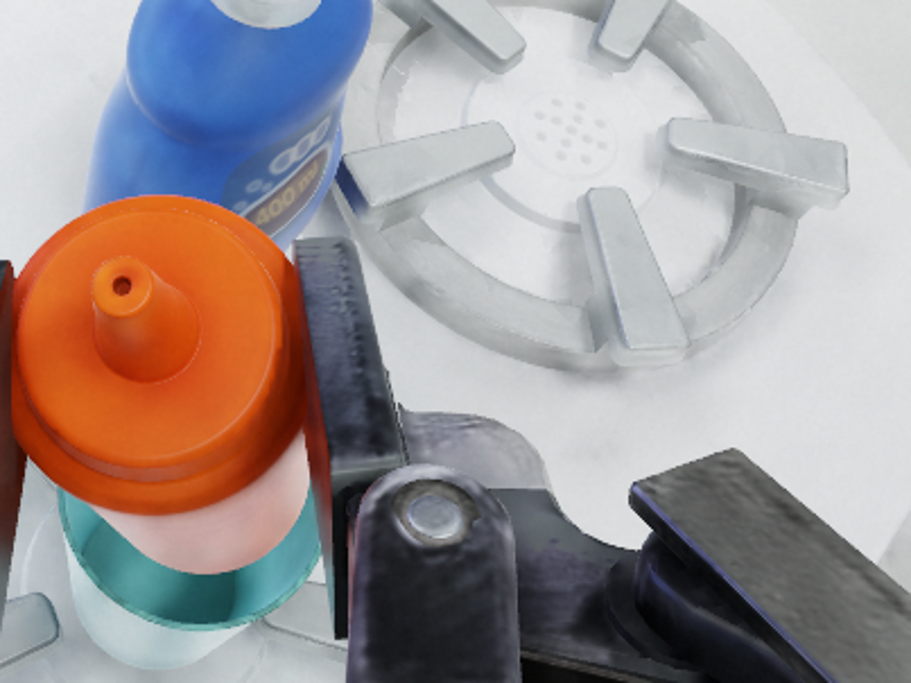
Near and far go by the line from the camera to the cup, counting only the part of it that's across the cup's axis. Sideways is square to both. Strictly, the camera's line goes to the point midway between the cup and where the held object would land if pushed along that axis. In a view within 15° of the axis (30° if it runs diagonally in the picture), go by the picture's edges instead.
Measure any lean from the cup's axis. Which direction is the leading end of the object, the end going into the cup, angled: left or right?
right
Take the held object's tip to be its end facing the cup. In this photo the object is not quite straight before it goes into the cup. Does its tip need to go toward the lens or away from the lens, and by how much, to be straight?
Toward the lens, 14°
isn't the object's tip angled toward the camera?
no
